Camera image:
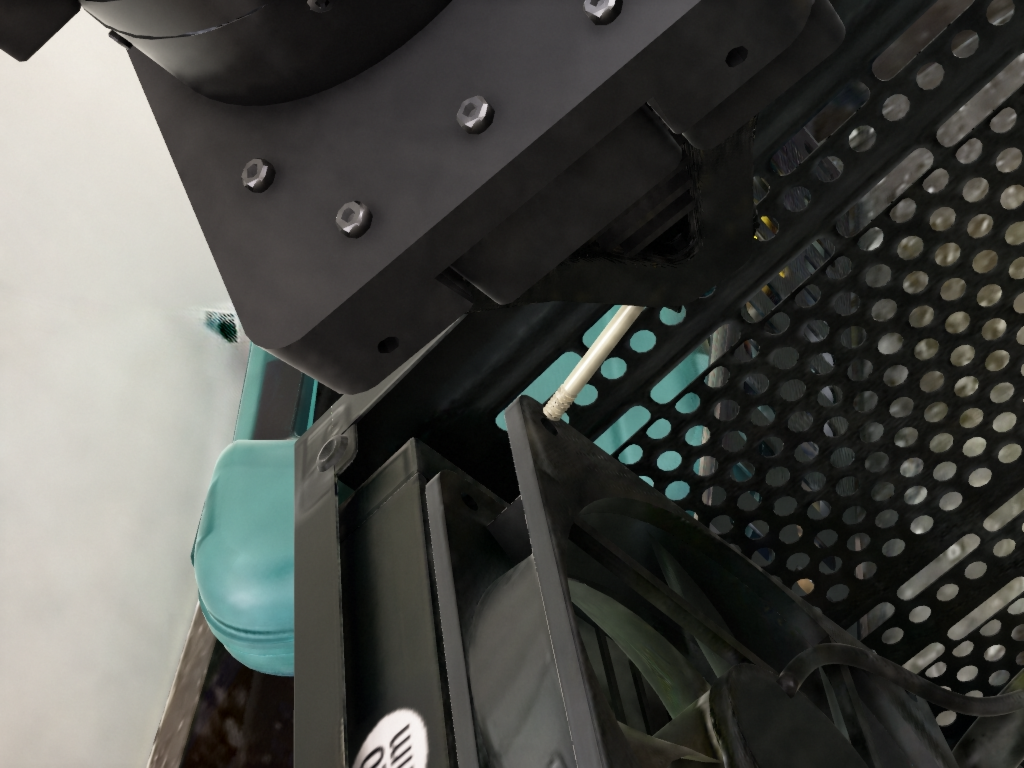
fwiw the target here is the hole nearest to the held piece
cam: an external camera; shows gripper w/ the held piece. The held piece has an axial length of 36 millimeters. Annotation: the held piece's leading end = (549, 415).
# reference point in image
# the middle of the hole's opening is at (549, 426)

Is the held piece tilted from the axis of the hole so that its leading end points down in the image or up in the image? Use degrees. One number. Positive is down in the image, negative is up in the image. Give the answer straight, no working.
+9
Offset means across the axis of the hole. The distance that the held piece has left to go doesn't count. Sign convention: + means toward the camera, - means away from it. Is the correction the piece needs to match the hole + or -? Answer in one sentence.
The correction is -.
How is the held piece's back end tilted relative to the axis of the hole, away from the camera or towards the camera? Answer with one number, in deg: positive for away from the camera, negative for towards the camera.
-12
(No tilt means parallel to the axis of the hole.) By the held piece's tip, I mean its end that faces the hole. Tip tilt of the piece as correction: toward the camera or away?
As correction, the tip should be tilted 12° toward the camera.
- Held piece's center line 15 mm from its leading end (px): (597, 354)
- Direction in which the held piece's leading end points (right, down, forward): [-0.52, 0.71, 0.48]
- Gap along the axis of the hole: 2.8 mm
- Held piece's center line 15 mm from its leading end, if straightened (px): (611, 359)
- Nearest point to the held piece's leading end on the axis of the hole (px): (560, 416)
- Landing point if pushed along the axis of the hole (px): (538, 426)
